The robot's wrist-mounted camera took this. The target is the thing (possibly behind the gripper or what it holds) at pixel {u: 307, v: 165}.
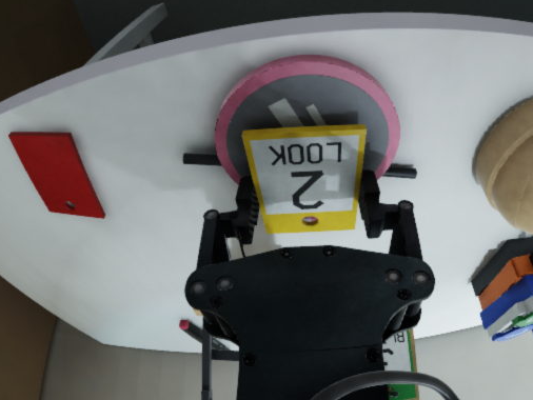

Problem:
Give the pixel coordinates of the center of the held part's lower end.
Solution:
[307, 185]
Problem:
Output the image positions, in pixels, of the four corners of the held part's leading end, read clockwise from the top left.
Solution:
[242, 130], [365, 123], [354, 224], [266, 228]
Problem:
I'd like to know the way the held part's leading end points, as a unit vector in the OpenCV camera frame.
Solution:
[-0.04, -0.75, 0.66]
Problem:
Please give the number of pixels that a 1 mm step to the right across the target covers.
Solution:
1.9
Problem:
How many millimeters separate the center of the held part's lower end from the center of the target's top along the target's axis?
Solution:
8.4 mm
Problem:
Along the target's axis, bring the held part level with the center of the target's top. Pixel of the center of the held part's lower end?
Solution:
[306, 173]
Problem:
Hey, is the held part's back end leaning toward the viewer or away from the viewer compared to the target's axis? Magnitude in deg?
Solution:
1° away
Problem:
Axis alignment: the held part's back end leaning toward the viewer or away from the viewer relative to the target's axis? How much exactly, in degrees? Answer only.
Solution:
1° away
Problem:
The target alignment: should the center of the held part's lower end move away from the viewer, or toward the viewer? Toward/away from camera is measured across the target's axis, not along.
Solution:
toward
